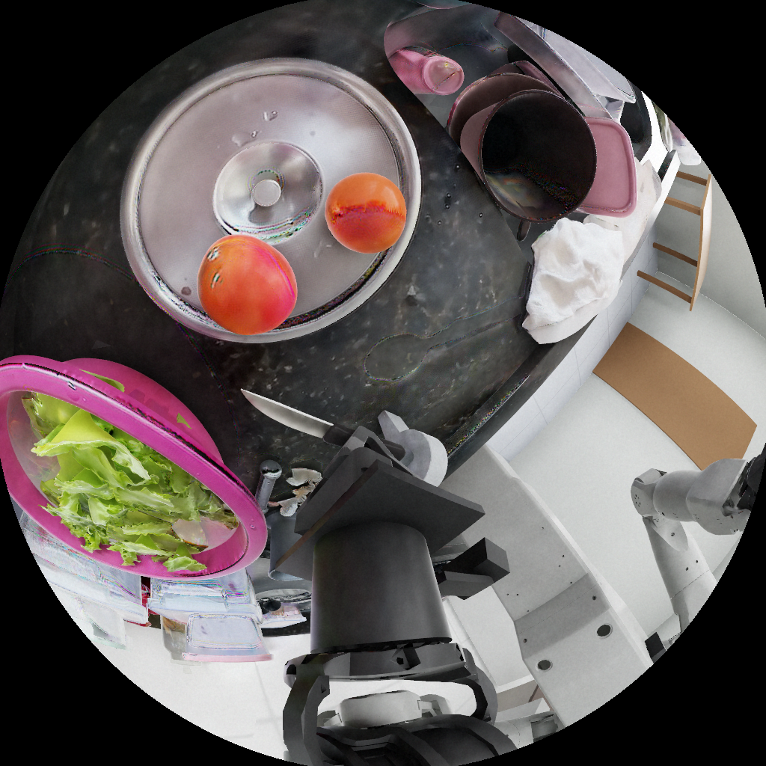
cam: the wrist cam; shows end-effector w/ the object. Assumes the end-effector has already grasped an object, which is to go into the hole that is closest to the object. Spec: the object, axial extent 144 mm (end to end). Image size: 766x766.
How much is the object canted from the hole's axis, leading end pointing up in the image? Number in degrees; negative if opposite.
-1
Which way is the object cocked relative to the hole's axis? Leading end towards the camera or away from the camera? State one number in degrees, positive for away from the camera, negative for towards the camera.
-4
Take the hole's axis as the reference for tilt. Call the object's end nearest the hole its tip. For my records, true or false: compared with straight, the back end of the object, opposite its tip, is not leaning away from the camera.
False
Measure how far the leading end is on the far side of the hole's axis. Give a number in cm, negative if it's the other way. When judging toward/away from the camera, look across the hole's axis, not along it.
-0.06
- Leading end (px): [401, 456]
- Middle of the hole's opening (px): [404, 460]
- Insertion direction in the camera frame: [0.70, 0.38, 0.60]
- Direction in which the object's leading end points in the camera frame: [0.74, 0.39, 0.54]
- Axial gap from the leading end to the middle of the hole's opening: 0.54 cm
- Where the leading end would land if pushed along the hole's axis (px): [405, 457]
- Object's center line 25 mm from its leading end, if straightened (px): [381, 450]
